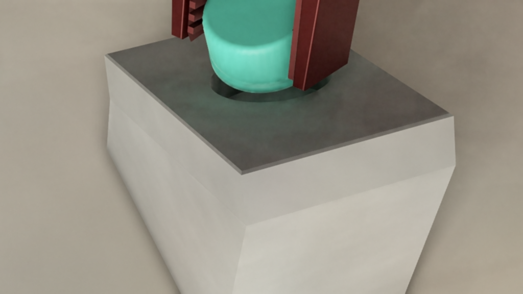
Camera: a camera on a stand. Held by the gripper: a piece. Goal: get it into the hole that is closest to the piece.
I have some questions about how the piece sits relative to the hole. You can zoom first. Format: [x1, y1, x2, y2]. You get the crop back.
[130, 0, 360, 230]
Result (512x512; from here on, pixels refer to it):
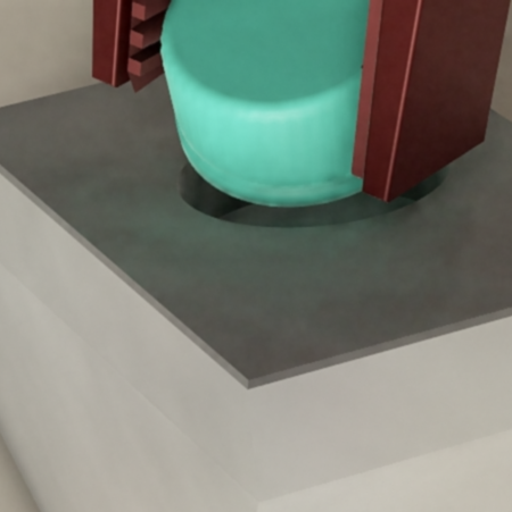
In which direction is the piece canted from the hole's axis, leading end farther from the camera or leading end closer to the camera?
farther
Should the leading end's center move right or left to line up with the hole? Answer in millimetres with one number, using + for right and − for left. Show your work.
Leading end at [306, 108], hole at [313, 172]
Gap along the axis ≈ 9.1 mm
Pushed straight in, it lands at [311, 173]
Its miss has a component of 1.8 px left
Scale that way ≈ 7.75 px/mm
Offset = 1.8 / 7.75 = 0.2 mm
Answer: 0.2
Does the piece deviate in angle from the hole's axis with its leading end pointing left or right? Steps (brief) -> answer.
Leading end at [306, 108]
10 mm back along its center line: [293, 55]
If it were straight, that would be at [299, 35]
The difference has a component of 7.8 px left
At about 7.9 px/mm, that's 7.8 / 7.9 = 1.0 mm
Its rear end leans asin(1.0 / 10) = 6° that way, so its leading end points right
Answer: right
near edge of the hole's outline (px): [318, 226]
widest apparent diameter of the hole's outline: 274 px
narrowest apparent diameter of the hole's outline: 105 px
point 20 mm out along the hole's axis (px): [300, 27]
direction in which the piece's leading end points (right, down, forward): [0.16, 0.63, 0.76]
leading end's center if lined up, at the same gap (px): [307, 107]
